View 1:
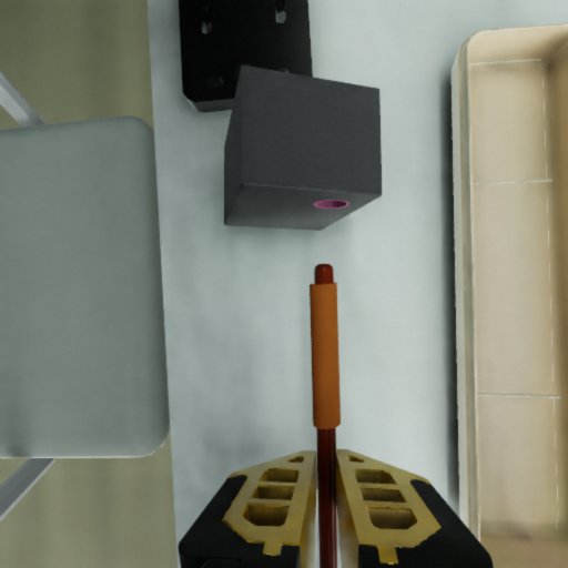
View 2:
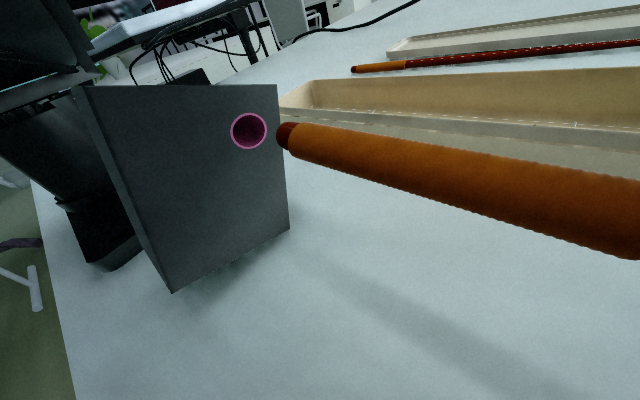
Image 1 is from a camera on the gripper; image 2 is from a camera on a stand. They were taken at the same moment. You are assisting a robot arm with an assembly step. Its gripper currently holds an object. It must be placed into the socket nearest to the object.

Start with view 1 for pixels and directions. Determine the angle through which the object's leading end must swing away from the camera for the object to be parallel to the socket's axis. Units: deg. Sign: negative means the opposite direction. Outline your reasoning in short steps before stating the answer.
If it were straight, the object would be seen about 83° from end-on
It's seen about 87° from end-on
Its tail end leans 87 - 83 = 4° away from the camera, so its leading end points towards the camera
Final answer: 4

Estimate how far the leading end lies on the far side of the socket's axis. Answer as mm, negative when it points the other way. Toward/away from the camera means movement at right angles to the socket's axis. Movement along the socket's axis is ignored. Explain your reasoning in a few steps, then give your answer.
View 1: leading end at (323, 263), socket at (331, 204)
View 2: leading end at (282, 134), socket at (249, 131)
Let g be the gap along the axis, d the offset away from view 1's camera, and s the offset to the right in view 1
s ≈ -3.2 mm
In view 1 it looks 21.5 mm out along the axis: 0.96 g + 0.28 d = 21.5
In view 2 it looks -0.8 mm across the axis (down is positive): 0.77 d - 0.64 s = -0.8
Solving: g = 23.5 mm, d = -3.7 mm
Final answer: -3.7

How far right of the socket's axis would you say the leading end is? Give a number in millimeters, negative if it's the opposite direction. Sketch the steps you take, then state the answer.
Leading end at (323, 263), socket at (331, 204)
Gap along the axis ≈ 23.4 mm
Pushed straight in, it lands at (322, 202)
Its miss has a component of 8.4 px left
Scale that way ≈ 2.64 px/mm
Offset = 8.4 / 2.64 = 3.2 mm
Final answer: -3.2

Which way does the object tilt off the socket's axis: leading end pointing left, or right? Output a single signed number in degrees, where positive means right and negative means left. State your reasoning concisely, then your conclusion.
Leading end at (323, 263)
50 mm back along its center line: (325, 397)
If it were straight, that would be at (325, 400)
The difference has a component of 0.4 px right
At about 2.73 px/mm, that's 0.4 / 2.73 = 0.1 mm
Its tail end leans asin(0.1 / 50) = 0° that way
Final answer: 0
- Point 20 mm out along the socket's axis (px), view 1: (331, 255)
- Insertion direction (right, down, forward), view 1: [-0.01, -1.00, 0.06]
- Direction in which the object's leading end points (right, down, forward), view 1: [-0.02, -1.00, 0.00]
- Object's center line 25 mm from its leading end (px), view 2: (366, 155)
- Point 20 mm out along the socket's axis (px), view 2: (288, 138)
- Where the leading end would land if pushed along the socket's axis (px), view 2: (236, 126)

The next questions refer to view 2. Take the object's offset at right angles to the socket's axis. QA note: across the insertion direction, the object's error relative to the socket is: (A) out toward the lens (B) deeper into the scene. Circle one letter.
A

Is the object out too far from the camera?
No

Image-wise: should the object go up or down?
Down

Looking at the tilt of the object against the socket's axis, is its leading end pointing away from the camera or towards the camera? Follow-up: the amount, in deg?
2 degrees towards

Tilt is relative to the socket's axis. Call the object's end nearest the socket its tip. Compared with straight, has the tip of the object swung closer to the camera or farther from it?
closer
